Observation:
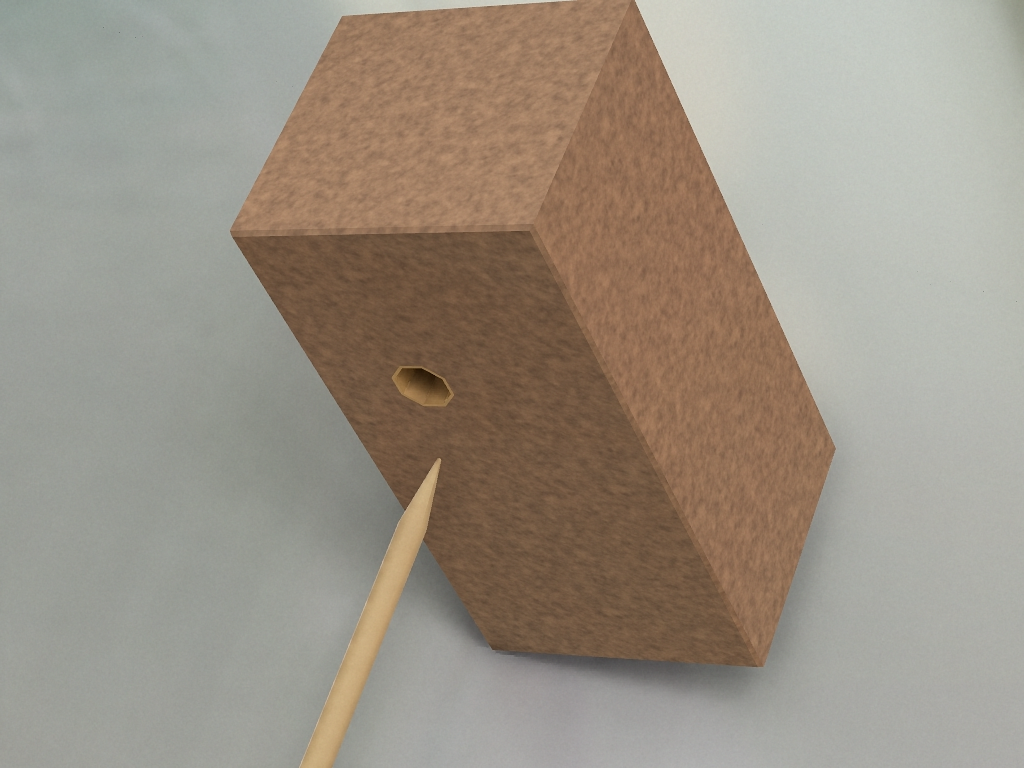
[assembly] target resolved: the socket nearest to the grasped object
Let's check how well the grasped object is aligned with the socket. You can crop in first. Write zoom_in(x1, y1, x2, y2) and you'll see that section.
zoom_in(240, 300, 640, 700)
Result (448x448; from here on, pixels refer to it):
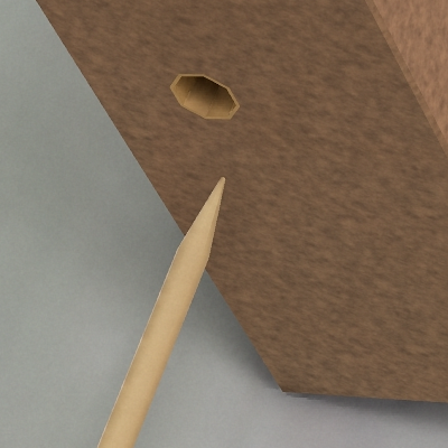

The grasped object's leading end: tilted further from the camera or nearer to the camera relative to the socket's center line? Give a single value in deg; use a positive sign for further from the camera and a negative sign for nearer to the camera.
-4

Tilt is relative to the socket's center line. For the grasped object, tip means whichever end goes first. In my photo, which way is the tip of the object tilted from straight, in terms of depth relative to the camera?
Toward the camera

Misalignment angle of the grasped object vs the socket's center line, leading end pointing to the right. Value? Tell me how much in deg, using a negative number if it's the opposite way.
-2

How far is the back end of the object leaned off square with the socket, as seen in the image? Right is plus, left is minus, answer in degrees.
2°

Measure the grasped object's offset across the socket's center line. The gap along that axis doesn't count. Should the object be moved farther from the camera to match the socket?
No

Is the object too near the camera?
No
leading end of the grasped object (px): (223, 178)
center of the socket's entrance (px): (204, 96)
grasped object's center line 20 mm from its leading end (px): (172, 304)
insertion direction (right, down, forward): [0.32, -0.76, 0.56]
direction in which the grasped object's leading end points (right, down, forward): [0.31, -0.80, 0.51]
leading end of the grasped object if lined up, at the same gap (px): (189, 129)
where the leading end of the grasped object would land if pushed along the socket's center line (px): (237, 145)
